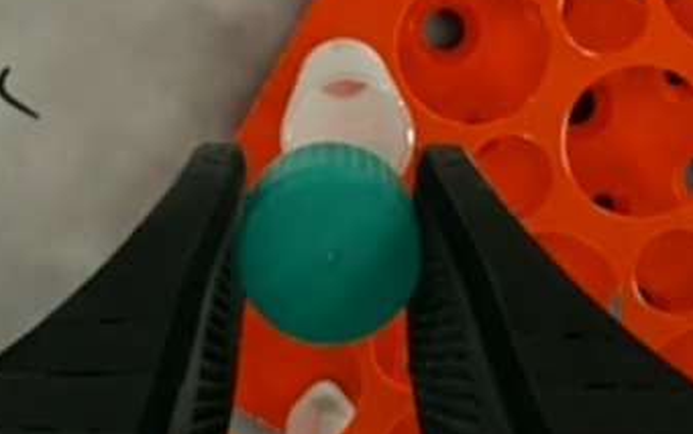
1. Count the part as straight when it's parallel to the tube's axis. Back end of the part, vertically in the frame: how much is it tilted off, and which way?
3.9°, down
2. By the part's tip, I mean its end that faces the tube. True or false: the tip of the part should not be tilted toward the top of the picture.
True
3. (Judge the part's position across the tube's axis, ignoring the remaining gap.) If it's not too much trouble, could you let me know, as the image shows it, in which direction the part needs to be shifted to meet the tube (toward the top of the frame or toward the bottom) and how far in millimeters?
Toward the top of the frame, 10.5 mm
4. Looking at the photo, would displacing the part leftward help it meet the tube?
No
